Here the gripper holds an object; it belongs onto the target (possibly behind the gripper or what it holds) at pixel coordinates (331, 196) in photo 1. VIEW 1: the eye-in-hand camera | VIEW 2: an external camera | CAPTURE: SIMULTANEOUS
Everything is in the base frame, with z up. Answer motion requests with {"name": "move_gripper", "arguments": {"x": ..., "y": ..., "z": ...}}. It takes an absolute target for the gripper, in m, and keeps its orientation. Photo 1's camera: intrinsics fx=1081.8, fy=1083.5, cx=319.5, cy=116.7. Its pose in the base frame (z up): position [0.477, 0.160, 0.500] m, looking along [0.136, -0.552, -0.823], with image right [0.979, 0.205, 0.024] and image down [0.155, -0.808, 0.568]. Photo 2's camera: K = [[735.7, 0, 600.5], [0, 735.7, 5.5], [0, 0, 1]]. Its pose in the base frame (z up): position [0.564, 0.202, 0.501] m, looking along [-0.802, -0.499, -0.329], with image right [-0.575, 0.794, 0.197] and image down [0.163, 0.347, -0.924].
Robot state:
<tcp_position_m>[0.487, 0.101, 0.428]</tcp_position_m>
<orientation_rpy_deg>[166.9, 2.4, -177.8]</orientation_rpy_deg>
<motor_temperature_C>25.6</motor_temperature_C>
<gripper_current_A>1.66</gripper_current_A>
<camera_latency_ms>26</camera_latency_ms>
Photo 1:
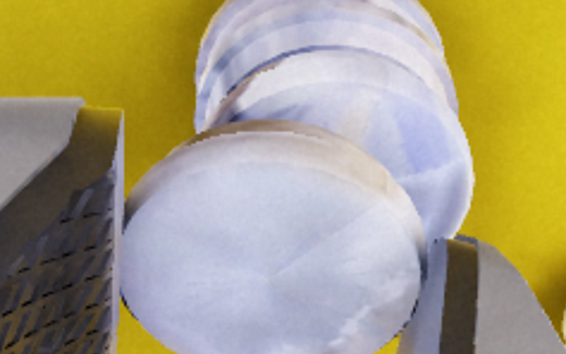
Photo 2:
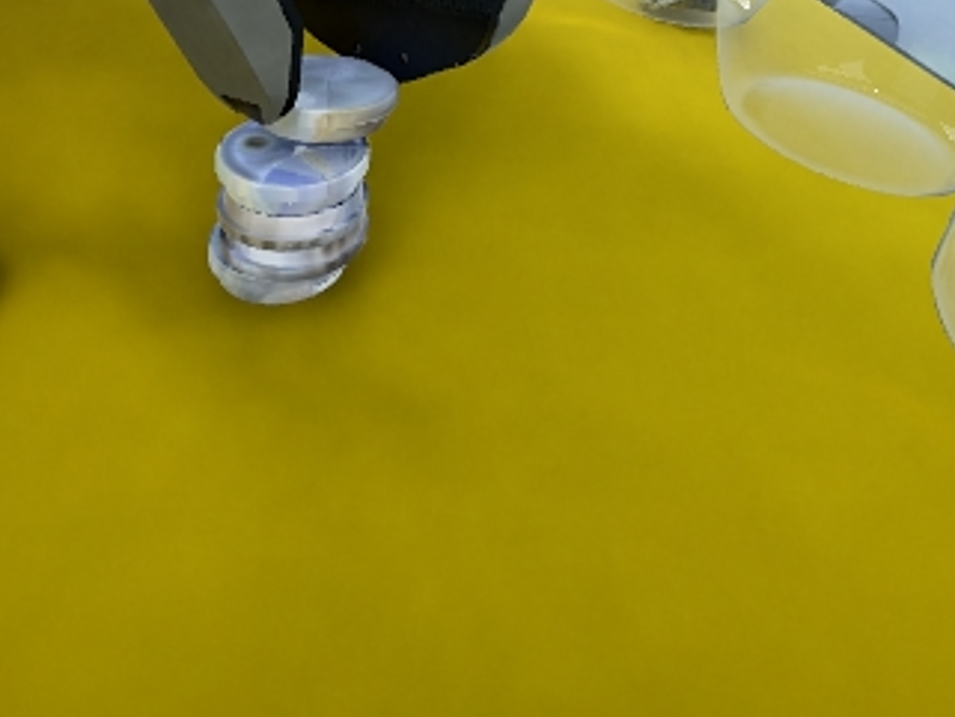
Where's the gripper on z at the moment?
0.428 m
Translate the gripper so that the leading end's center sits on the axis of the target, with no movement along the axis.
{"name": "move_gripper", "arguments": {"x": 0.492, "y": 0.101, "z": 0.428}}
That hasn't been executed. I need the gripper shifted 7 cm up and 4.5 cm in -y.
{"name": "move_gripper", "arguments": {"x": 0.487, "y": 0.056, "z": 0.498}}
